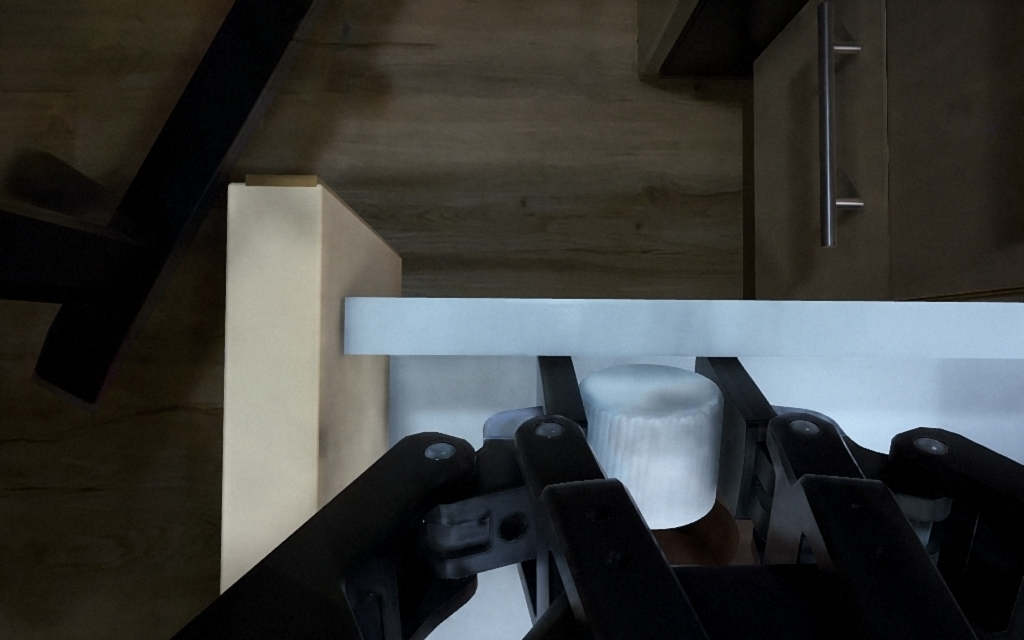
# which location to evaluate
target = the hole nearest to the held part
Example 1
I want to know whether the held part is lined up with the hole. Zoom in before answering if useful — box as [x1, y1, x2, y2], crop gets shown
[430, 310, 760, 640]
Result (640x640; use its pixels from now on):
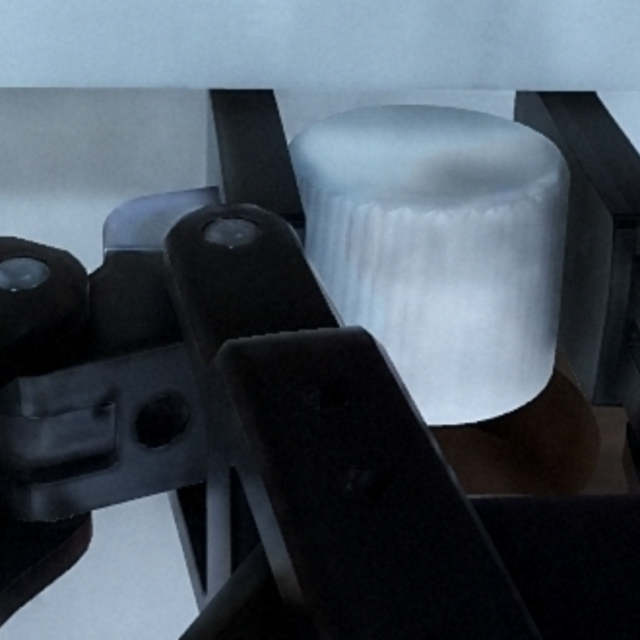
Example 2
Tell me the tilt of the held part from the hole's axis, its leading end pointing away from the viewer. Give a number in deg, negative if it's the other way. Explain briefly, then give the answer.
Leading end at (409, 348)
20 mm back along its center line: (416, 179)
If it were straight, that would be at (425, 192)
The difference has a component of 13.8 px away from the viewer
At about 4.8 px/mm, that's 13.8 / 4.8 = 2.9 mm
Its tail end leans asin(2.9 / 20) = 8° that way, so its leading end points toward the viewer
Answer: -8
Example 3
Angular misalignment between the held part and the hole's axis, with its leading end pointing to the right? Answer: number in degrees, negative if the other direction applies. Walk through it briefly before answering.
Leading end at (409, 348)
20 mm back along its center line: (416, 179)
If it were straight, that would be at (425, 192)
The difference has a component of 10.8 px to the left
At about 9.68 px/mm, that's 10.8 / 9.68 = 1.1 mm
Its tail end leans asin(1.1 / 20) = 3° that way, so its leading end points to the right
Answer: 3
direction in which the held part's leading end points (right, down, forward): [0.01, 0.96, 0.27]
